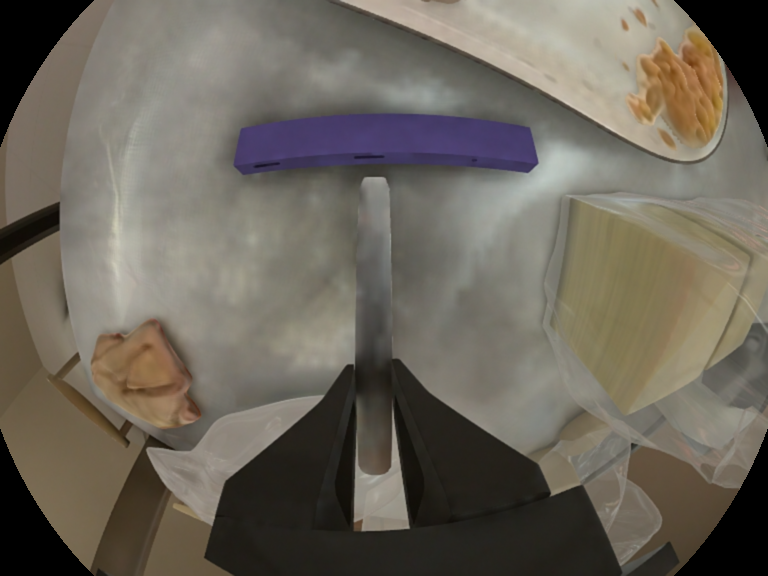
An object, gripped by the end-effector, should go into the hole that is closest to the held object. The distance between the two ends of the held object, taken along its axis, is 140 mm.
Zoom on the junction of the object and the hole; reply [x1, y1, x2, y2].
[270, 120, 450, 300]
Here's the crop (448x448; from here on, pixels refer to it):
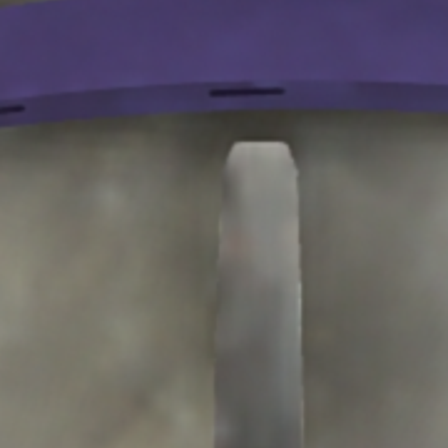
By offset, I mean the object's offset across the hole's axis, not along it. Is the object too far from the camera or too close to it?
Too close to the camera, by 3 mm.
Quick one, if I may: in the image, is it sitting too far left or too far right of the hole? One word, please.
right
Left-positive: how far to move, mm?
2 mm
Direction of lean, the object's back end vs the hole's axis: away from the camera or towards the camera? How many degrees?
away, 15 deg
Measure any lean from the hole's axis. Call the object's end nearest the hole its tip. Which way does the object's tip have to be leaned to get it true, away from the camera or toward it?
Away
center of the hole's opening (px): (246, 92)
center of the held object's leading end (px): (260, 142)
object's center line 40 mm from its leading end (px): (258, 409)
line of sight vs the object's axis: 79 deg
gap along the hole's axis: 11 mm
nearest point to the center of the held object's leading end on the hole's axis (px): (246, 152)
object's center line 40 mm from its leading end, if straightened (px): (262, 413)
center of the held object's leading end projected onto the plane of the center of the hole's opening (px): (259, 81)
